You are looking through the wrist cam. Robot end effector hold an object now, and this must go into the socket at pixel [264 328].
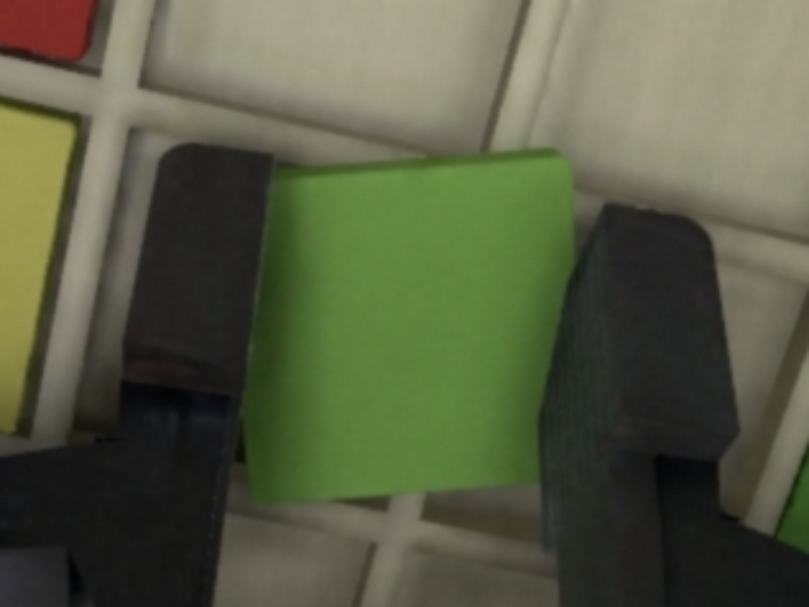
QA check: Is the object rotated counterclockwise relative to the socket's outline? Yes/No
Yes
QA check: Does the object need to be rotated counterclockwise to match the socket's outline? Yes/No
No
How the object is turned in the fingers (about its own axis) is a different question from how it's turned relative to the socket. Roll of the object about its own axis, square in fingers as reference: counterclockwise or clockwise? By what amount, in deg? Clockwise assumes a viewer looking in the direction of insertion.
13° counterclockwise
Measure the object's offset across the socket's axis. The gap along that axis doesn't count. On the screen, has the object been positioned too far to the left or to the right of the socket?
It has been positioned too far to the right.
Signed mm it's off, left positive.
-10.7 mm
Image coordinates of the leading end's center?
(402, 322)
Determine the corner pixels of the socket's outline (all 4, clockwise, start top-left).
(128, 123), (475, 204), (387, 514), (62, 448)
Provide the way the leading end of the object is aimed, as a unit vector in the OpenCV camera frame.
[-0.03, -0.29, 0.96]
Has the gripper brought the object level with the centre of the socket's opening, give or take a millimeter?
yes
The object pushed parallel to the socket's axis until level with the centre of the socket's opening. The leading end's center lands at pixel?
(401, 320)
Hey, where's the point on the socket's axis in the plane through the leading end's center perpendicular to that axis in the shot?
(264, 330)
